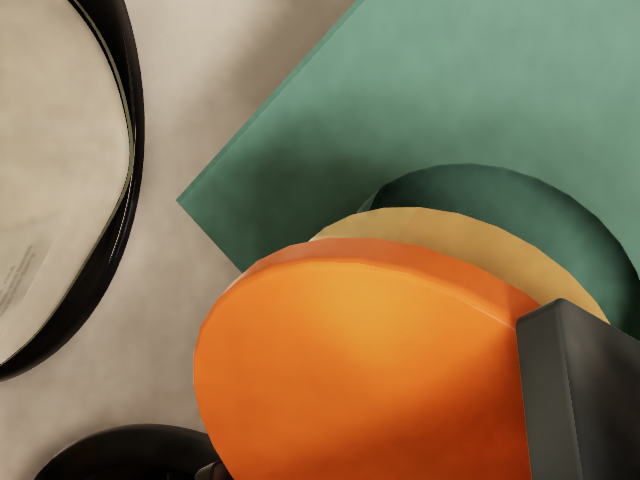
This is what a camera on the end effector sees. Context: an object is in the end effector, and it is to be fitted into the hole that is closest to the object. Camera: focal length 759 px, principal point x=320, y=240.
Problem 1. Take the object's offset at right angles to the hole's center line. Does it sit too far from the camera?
No.
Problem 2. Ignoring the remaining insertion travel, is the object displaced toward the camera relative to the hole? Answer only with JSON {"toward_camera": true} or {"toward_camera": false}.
{"toward_camera": true}
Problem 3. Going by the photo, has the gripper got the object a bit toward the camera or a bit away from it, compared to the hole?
A bit toward the camera, 6.6 mm.
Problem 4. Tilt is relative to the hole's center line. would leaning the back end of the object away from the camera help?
no
